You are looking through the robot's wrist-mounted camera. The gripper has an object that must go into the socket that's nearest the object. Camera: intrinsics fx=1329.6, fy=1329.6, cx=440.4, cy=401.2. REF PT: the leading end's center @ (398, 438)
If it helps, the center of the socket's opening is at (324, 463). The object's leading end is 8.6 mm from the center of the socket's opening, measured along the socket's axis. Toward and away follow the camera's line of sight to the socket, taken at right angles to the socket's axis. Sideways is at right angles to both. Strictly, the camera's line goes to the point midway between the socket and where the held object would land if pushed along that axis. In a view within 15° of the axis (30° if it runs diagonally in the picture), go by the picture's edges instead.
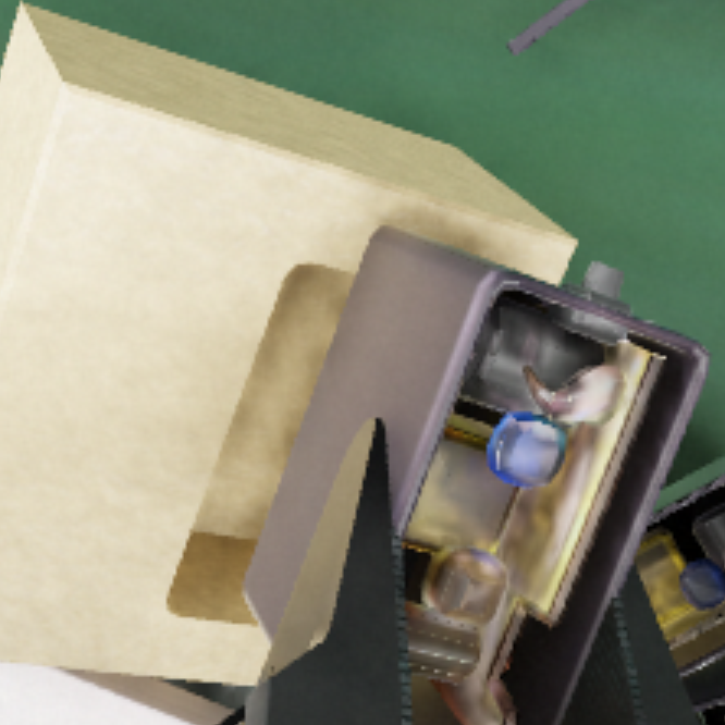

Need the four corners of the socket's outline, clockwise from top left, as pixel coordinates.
(291, 256), (490, 310), (351, 637), (160, 614)
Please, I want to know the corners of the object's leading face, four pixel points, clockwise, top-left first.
(373, 216), (558, 286), (421, 641), (234, 595)
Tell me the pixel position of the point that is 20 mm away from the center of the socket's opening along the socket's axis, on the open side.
(373, 544)
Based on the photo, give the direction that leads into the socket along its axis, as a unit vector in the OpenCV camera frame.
[-0.36, -0.44, 0.82]
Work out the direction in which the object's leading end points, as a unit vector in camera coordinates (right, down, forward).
[-0.33, -0.23, 0.92]
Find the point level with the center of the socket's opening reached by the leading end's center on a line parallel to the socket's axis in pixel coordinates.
(376, 408)
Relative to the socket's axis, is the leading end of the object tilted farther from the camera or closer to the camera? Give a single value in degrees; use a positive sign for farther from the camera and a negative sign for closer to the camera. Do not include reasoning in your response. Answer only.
12.5
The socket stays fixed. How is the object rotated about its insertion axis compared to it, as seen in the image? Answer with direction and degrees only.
clockwise 3.4 degrees
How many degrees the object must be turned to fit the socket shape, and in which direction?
3.4° counterclockwise
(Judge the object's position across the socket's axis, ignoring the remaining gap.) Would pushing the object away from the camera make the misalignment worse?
No
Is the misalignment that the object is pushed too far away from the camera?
No
